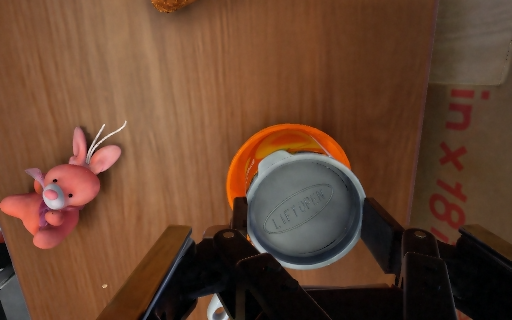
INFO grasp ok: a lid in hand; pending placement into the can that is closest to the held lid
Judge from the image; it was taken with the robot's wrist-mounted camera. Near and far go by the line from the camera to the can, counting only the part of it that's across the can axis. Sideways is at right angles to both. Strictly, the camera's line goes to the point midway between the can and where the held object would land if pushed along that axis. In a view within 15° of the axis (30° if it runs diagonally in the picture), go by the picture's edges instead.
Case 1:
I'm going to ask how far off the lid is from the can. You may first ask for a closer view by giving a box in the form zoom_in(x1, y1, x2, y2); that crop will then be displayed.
zoom_in(210, 100, 410, 300)
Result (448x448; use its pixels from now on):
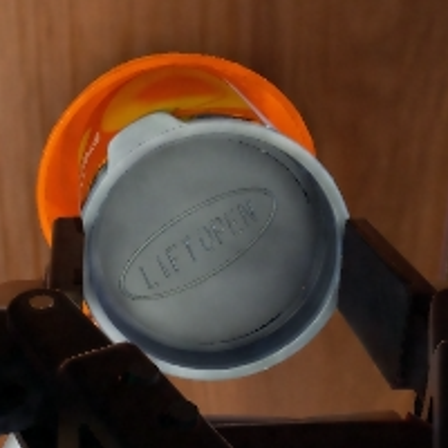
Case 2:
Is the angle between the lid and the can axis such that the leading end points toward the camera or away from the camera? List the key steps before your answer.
Leading end at (207, 242)
10 mm back along its center line: (214, 257)
If it were straight, that would be at (214, 261)
The difference has a component of 3.7 px toward the camera
At about 3.74 px/mm, that's 3.7 / 3.74 = 1.0 mm
Its tail end leans asin(1.0 / 10) = 6° that way, so its leading end points away from the camera
Answer: away
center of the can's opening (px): (198, 223)
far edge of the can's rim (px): (236, 315)
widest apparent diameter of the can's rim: 231 px
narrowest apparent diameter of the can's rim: 205 px
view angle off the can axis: 27°
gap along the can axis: 12.2 mm
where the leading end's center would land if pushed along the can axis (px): (198, 221)
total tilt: 6°
